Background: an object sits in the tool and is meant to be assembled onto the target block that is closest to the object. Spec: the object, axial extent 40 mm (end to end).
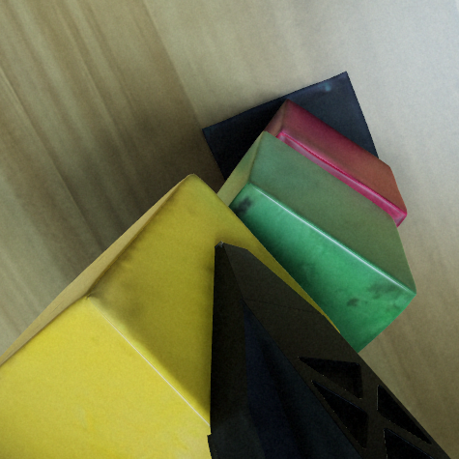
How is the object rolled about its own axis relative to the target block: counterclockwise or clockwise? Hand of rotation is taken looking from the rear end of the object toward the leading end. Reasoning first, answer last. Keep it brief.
Across its leading end, its midline runs from (126, 229) to (267, 375)
Matched to the target block, that would run from (114, 243) to (282, 364)
So it's rolled about 13° clockwise
Answer: Clockwise
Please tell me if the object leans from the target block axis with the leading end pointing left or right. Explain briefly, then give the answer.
Leading end at (197, 303)
30 mm back along its center line: (135, 417)
If it were straight, that would be at (156, 416)
The difference has a component of 20.4 px left
At about 7.03 px/mm, that's 20.4 / 7.03 = 2.9 mm
Its rear end leans asin(2.9 / 30) = 6° that way, so its leading end points right
Answer: Right
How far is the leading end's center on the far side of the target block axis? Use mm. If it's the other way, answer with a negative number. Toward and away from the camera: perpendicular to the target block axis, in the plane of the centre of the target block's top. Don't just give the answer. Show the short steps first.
Leading end at (197, 303), target block at (273, 308)
Gap along the axis ≈ 9.8 mm
Pushed straight on, it lands at (207, 278)
Its miss has a component of 12.3 px closer to the camera
Scale that way ≈ 4.17 px/mm
Offset = 12.3 / 4.17 = 2.9 mm
Answer: -2.9
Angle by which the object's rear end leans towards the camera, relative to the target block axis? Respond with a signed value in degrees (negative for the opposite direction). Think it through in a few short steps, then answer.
Leading end at (197, 303)
30 mm back along its center line: (135, 417)
If it were straight, that would be at (156, 416)
The difference has a component of 8.0 px farther from the camera
At about 5.2 px/mm, that's 8.0 / 5.2 = 1.5 mm
Its rear end leans asin(1.5 / 30) = 3° that way, so its leading end points closer to the camera
Answer: -3
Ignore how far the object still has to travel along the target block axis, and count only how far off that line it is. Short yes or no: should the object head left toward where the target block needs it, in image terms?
No
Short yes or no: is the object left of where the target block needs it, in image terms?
Yes
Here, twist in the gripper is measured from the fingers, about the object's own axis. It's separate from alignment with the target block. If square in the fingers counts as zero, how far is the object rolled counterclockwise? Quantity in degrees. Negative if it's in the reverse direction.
-2
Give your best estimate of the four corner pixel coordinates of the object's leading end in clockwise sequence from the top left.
(71, 279), (194, 167), (347, 332), (200, 411)
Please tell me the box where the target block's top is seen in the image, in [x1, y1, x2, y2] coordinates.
[145, 179, 423, 416]
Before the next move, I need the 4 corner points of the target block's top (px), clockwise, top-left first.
(246, 179), (423, 296), (295, 416), (145, 318)
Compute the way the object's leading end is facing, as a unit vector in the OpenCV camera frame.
[0.35, -0.42, 0.84]
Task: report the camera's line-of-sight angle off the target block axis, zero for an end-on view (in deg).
32°
